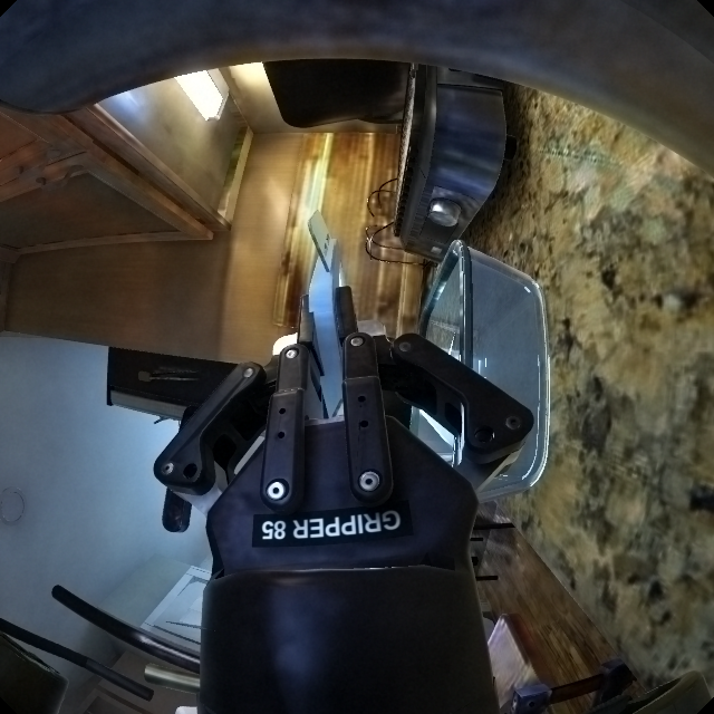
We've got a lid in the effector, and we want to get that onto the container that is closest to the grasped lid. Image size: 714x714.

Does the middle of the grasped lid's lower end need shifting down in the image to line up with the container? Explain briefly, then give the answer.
Leading end at [353, 365], container at [428, 384]
Gap along the axis ≈ 55.0 mm
Pushed straight on, it lands at [427, 373]
Its miss has a component of 10.6 px up in the image
Scale that way ≈ 1.37 px/mm
Offset = 10.6 / 1.37 = 7.7 mm
So: yes
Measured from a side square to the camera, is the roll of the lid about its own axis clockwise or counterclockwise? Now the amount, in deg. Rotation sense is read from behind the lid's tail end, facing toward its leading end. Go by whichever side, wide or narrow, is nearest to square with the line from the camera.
clockwise, 32 degrees
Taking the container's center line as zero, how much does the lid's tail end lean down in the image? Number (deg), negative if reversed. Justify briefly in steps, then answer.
Leading end at [353, 365]
20 mm back along its center line: [327, 369]
If it were straight, that would be at [327, 362]
The difference has a component of 6.5 px down in the image
At about 1.34 px/mm, that's 6.5 / 1.34 = 4.9 mm
Its tail end leans asin(4.9 / 20) = 14° that way, so its leading end points up in the image
So: 14
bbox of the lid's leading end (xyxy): [330, 233, 374, 527]
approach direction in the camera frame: [0.99, 0.11, -0.04]
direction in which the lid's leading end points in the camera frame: [0.99, -0.14, -0.04]
